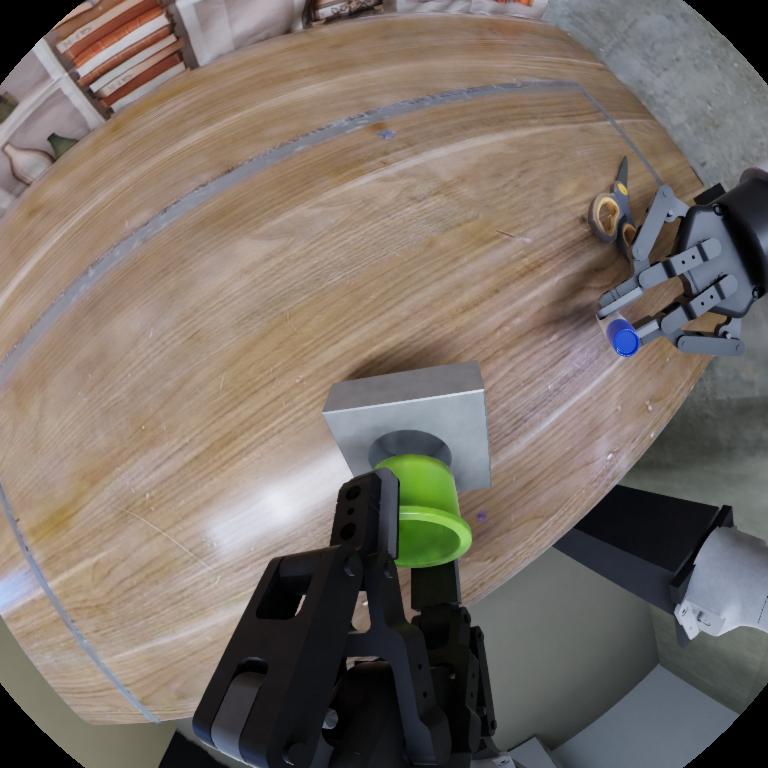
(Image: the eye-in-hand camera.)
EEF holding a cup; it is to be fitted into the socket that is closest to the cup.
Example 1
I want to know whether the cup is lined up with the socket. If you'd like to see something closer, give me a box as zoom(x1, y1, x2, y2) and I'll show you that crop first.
zoom(330, 380, 540, 590)
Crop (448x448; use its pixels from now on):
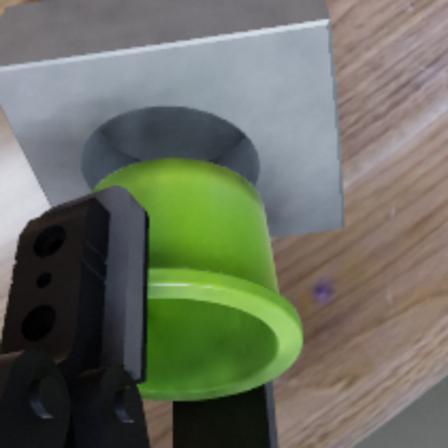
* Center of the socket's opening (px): (169,170)
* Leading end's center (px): (175,215)
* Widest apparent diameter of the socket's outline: 179 px
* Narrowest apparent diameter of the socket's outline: 117 px
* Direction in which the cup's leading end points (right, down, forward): [0.08, -0.58, 0.81]
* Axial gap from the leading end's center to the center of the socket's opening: 16.1 mm
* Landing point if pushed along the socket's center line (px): (178,162)
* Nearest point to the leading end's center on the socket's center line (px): (166,222)

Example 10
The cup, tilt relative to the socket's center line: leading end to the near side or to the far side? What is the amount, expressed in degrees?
0°

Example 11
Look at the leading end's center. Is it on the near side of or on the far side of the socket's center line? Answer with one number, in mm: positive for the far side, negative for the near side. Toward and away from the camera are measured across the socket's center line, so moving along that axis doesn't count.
-2.9

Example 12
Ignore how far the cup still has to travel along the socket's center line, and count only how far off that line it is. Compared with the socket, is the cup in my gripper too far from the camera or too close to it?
It's too close to the camera.
